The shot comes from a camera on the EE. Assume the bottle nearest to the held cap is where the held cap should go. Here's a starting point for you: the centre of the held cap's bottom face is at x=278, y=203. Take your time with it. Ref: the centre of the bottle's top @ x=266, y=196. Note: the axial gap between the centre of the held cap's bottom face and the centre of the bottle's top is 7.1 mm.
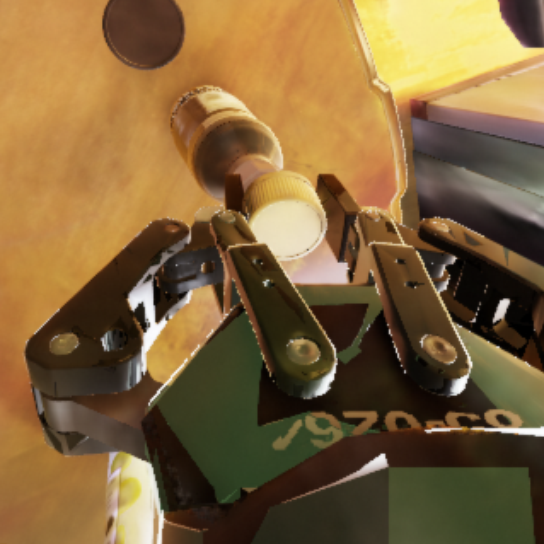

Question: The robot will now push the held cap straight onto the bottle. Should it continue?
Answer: Not yet. Swing the held cap's rear end 9 degrees to the right and 12 degrees toward the top of the picture, pivoting on its leading end. Shift the held cap 4 mm to the left and 1 mm toward the top of the picture. Then guide it straight on.
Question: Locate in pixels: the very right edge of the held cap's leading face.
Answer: x=316, y=204
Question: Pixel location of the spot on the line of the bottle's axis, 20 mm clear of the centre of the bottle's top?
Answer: x=281, y=213
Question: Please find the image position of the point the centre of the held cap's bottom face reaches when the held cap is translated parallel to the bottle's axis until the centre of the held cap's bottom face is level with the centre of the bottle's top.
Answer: x=273, y=197
